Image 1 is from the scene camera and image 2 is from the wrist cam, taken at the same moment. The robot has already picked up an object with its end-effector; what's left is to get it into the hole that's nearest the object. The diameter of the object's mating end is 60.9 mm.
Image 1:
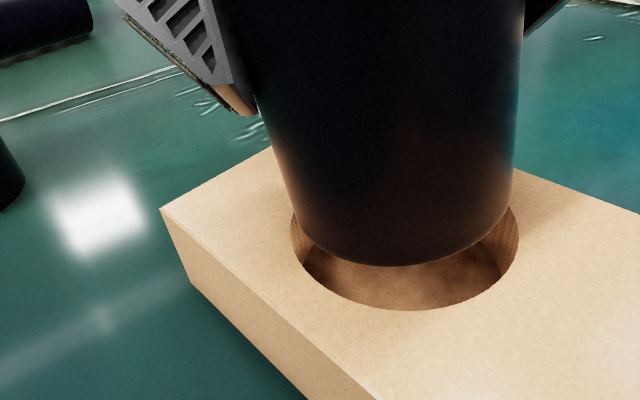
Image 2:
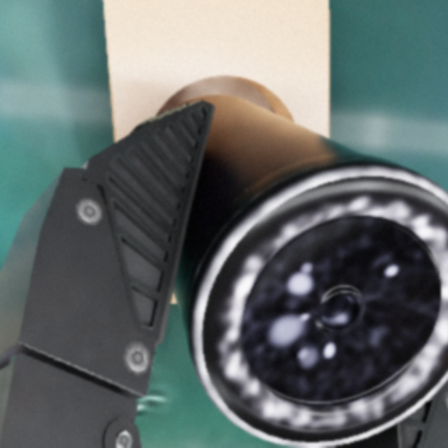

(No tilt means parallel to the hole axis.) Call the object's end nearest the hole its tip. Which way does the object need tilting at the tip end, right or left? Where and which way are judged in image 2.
Right

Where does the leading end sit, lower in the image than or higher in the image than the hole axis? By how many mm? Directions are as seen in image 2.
lower, 5.7 mm

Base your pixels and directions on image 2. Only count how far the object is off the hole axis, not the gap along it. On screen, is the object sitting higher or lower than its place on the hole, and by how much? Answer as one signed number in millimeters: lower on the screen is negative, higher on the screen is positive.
-5.7 mm

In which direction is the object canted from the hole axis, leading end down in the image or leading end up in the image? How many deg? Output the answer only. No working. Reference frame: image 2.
up, 5 degrees

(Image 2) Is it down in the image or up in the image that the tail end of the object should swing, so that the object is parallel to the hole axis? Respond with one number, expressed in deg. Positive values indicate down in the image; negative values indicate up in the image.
-5
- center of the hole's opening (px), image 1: (399, 219)
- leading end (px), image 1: (397, 188)
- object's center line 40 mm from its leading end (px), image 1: (378, 55)
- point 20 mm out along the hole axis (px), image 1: (401, 161)
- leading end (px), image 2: (212, 171)
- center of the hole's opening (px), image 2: (223, 154)
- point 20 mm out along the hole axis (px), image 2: (234, 165)
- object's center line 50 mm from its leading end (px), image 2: (258, 222)
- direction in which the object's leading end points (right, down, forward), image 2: [-0.17, -0.24, 0.95]
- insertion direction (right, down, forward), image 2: [-0.08, -0.17, 0.98]
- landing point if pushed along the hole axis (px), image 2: (209, 169)
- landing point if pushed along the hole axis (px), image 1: (396, 201)

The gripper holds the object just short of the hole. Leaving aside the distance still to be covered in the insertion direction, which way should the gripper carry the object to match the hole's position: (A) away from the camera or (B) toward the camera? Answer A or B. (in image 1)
B

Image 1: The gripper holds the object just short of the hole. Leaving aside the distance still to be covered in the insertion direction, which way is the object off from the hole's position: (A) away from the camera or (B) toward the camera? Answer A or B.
A
